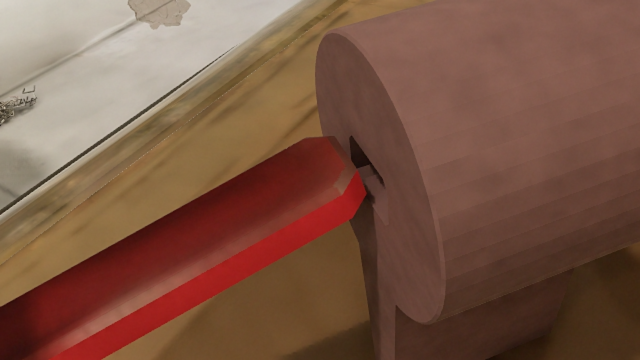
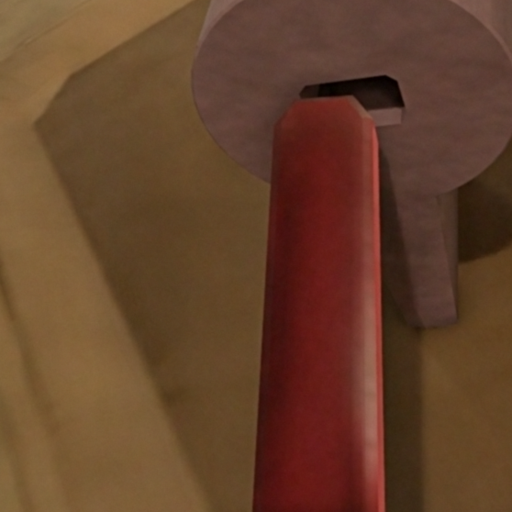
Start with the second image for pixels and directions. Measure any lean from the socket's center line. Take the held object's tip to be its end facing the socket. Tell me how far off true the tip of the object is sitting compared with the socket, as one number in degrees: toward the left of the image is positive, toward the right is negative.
5°
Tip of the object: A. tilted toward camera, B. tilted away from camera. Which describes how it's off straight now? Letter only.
A
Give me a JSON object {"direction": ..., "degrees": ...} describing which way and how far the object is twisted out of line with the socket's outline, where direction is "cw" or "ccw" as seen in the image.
{"direction": "cw", "degrees": 8}
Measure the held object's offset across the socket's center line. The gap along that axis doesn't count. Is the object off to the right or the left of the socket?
It's off to the left.
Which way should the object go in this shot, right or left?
It should go right.
